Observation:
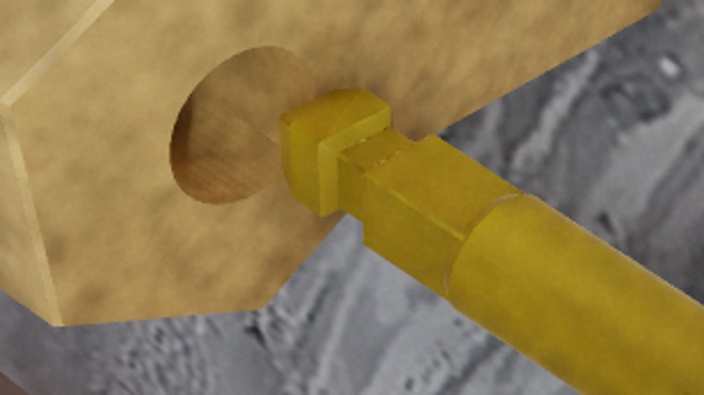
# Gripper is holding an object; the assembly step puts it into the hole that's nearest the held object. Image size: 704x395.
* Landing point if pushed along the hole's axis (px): (305, 128)
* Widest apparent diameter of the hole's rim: 178 px
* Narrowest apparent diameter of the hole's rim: 122 px
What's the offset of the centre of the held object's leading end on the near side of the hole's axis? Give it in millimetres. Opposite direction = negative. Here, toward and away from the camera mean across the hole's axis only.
-6.2
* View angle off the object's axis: 56 degrees
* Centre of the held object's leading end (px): (306, 128)
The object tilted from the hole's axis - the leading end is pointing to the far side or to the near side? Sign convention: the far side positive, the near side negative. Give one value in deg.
-1
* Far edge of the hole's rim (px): (295, 158)
